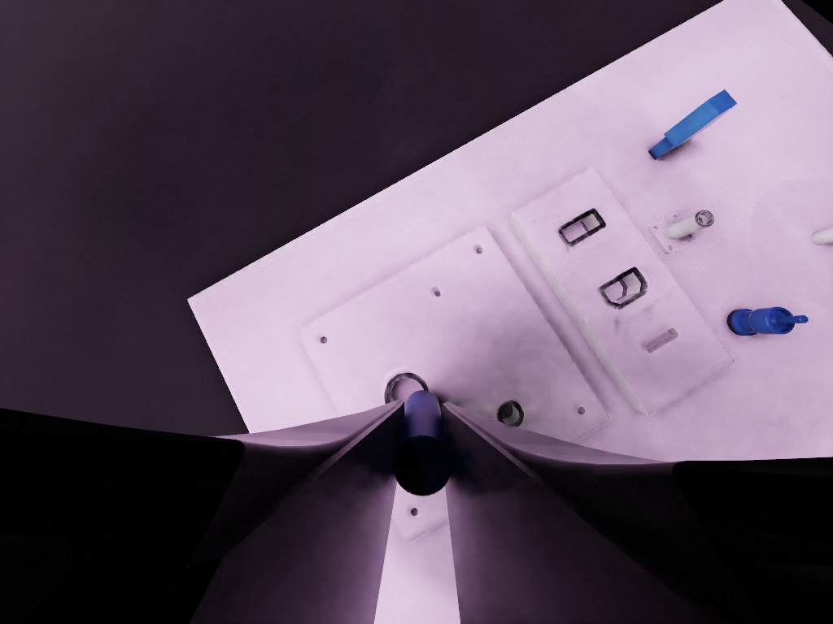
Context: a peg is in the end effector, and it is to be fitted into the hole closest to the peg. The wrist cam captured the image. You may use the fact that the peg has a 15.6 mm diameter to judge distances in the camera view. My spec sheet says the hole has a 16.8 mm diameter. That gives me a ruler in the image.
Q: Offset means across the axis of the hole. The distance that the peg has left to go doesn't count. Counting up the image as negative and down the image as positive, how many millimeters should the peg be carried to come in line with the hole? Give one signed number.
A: -4 mm
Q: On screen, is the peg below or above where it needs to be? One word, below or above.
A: below
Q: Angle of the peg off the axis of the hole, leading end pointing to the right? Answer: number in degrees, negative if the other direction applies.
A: 0
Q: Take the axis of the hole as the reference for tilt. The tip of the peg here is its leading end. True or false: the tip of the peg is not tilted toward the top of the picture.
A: False
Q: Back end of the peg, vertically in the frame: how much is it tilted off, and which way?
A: 3°, down
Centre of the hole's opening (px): (407, 395)
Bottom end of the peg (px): (422, 407)
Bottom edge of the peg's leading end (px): (422, 424)
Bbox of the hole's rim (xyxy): [389, 378, 424, 414]
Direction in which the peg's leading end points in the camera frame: [0.03, 0.06, 1.00]
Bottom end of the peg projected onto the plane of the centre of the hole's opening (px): (422, 405)
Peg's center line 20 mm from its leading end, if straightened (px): (422, 421)
